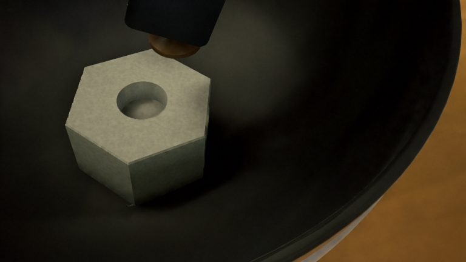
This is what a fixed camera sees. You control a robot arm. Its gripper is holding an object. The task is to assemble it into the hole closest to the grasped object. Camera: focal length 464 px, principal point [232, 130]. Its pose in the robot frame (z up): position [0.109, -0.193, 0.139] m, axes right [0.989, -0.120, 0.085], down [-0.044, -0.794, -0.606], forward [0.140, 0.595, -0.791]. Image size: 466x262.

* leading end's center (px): [175, 41]
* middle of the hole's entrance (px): [142, 99]
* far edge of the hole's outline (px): [141, 81]
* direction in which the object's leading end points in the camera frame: [-0.09, 0.61, 0.79]
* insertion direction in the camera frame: [-0.09, 0.61, 0.79]
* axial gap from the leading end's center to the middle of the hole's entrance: 22.7 mm
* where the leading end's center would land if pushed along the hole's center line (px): [176, 94]
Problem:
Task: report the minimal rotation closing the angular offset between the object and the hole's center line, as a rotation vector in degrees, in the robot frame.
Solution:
[0, 0, 0]
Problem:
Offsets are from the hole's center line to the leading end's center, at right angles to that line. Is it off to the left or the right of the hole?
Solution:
right
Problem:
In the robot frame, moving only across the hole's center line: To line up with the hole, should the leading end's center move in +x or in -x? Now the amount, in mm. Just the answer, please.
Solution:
-x, 11.0 mm
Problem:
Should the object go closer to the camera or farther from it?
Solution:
Closer
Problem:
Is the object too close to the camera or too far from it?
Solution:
Too far
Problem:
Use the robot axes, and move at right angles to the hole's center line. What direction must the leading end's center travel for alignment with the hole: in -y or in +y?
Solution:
-y
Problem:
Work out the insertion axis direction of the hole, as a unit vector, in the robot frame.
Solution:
[0.00, 0.00, -1.00]
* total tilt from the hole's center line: 0°
